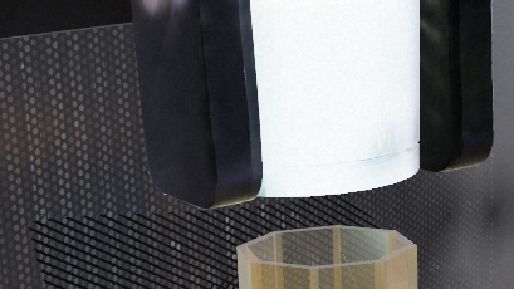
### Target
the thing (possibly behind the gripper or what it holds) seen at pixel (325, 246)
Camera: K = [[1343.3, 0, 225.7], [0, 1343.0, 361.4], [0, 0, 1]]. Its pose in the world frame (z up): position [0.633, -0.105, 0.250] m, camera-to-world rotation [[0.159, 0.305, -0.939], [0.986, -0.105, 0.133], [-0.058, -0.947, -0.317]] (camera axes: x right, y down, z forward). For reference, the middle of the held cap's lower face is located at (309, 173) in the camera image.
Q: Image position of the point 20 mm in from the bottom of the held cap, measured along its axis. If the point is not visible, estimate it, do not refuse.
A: (302, 26)
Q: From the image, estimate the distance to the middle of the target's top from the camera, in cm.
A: 18.9 cm
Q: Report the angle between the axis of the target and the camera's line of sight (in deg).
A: 76 deg
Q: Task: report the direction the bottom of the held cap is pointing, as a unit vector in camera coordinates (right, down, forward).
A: [0.07, 0.94, 0.33]
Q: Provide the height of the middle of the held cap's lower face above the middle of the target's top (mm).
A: 9.8 mm
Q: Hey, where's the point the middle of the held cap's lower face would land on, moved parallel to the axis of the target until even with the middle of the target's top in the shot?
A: (311, 242)
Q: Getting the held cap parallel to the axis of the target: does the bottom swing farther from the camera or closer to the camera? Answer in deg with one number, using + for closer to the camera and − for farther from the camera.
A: 1
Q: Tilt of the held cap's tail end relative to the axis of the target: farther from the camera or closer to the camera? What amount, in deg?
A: closer, 1 deg
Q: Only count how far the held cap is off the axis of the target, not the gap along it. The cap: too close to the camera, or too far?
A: Too far
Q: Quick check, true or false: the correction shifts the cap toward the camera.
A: True
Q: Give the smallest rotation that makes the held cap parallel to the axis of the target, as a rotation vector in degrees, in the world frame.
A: [-1, -1, 0]
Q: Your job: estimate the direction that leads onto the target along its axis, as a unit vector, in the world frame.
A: [0.00, 0.00, -1.00]
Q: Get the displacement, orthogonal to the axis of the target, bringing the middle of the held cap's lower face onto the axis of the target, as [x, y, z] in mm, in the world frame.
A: [3.0, 1.4, 0.0]
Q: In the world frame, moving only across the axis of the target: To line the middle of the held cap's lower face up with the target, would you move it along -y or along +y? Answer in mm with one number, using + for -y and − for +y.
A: -1.4
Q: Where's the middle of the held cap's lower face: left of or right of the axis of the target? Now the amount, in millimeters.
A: left, 2.0 mm
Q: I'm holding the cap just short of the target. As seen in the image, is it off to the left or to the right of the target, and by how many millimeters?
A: To the left, 2.0 mm
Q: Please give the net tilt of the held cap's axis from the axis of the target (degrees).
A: 1 deg
